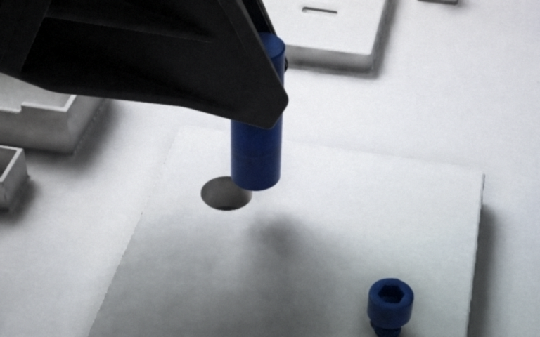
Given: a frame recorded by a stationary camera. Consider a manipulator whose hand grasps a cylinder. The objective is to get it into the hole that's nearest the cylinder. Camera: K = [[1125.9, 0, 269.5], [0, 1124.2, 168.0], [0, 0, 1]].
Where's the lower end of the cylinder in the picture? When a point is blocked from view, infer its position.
(255, 175)

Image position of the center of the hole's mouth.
(226, 192)

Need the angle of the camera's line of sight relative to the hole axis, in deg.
47.7°

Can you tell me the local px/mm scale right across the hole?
3.1

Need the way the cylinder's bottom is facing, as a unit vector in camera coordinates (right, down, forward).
[-0.02, 0.77, 0.64]

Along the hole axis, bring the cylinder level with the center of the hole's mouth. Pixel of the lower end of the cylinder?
(255, 207)

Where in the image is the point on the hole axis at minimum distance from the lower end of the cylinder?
(226, 161)

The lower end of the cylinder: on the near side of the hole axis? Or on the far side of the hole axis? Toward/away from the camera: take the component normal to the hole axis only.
near side

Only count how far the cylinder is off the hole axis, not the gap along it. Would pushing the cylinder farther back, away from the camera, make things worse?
No

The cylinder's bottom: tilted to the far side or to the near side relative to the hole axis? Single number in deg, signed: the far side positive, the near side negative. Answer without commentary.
-1.1

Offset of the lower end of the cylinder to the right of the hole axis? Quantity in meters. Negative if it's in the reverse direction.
0.0092

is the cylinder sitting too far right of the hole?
yes

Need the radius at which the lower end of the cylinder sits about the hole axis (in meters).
0.0115 m

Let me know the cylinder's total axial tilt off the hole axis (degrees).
1.1°
